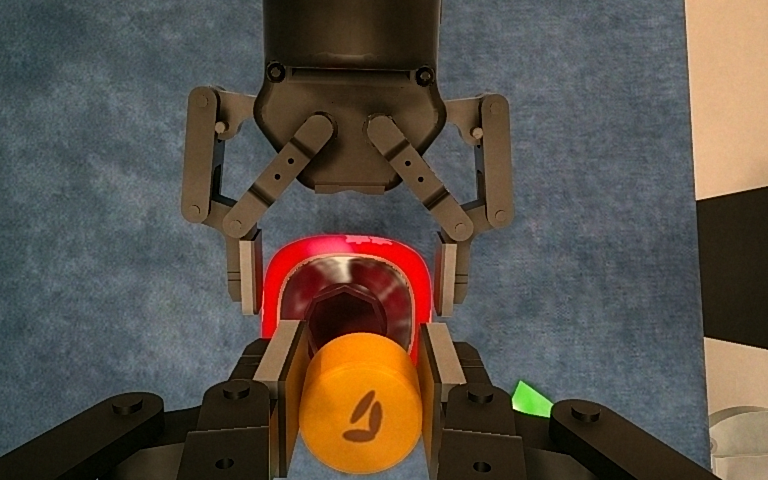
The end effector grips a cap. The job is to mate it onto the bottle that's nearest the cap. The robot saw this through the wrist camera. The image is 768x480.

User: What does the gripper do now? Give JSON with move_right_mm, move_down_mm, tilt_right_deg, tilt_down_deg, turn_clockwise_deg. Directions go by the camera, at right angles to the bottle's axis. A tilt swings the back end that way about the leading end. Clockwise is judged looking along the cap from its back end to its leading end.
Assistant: {"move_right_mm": -5.2, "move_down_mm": -13.3, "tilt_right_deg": 1, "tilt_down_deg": -17, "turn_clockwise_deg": 0}

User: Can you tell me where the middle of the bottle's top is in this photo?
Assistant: (343, 330)

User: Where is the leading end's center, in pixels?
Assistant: (361, 385)

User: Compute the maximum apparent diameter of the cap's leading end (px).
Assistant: 114 px

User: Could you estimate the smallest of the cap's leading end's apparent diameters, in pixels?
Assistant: 104 px

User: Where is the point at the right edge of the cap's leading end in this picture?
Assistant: (419, 385)

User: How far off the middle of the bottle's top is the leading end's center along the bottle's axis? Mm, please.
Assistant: Unclear from nearly end-on: roughly 5 to 23 mm. A side view would settle it.

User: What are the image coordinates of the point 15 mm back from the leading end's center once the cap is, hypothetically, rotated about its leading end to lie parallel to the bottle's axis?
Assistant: (362, 397)

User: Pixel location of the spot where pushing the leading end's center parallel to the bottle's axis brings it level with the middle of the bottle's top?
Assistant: (361, 377)
